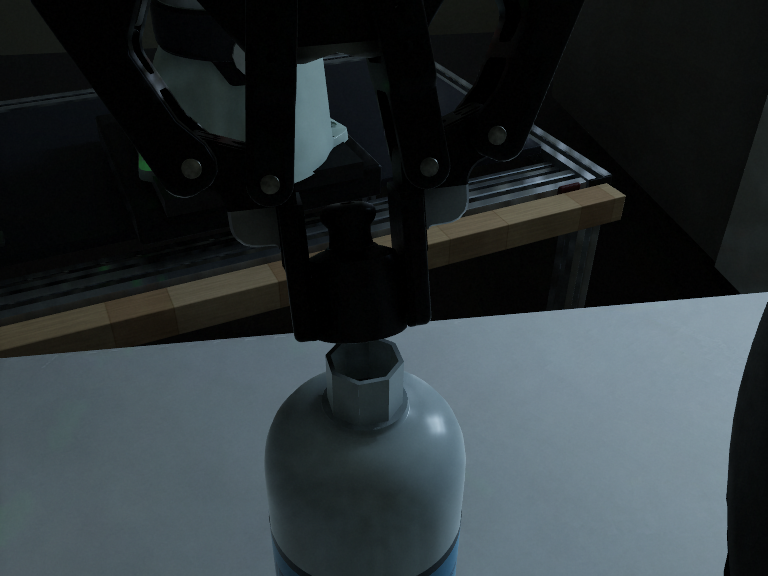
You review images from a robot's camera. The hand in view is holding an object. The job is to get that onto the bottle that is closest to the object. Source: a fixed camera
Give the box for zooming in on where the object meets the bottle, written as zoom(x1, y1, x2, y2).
zoom(210, 190, 490, 470)
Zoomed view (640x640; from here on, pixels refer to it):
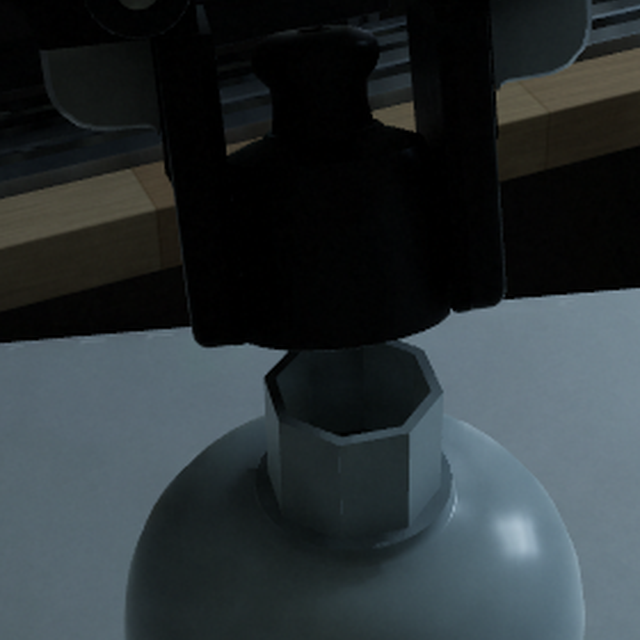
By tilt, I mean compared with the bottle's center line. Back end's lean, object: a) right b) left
b
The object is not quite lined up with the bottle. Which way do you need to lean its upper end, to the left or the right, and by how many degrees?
To the right, 6°
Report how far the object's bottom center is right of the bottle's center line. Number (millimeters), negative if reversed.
-1.0
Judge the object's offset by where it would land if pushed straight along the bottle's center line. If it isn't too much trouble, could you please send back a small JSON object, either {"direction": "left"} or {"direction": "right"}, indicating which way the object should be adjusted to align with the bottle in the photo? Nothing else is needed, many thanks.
{"direction": "right"}
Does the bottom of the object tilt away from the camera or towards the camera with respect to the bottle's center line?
Towards
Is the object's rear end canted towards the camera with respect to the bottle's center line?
No
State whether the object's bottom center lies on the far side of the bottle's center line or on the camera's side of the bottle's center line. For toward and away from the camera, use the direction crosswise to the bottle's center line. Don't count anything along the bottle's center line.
Far side
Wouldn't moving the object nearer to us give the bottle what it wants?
Yes
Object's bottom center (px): (344, 322)
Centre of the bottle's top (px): (353, 384)
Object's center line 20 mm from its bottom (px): (327, 165)
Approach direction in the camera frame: [-0.01, 0.82, 0.58]
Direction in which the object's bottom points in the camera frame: [0.10, 0.97, 0.21]
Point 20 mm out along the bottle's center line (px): (352, 255)
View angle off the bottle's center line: 50°
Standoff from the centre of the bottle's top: 6.1 mm
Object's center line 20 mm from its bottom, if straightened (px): (343, 189)
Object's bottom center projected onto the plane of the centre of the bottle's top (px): (344, 360)
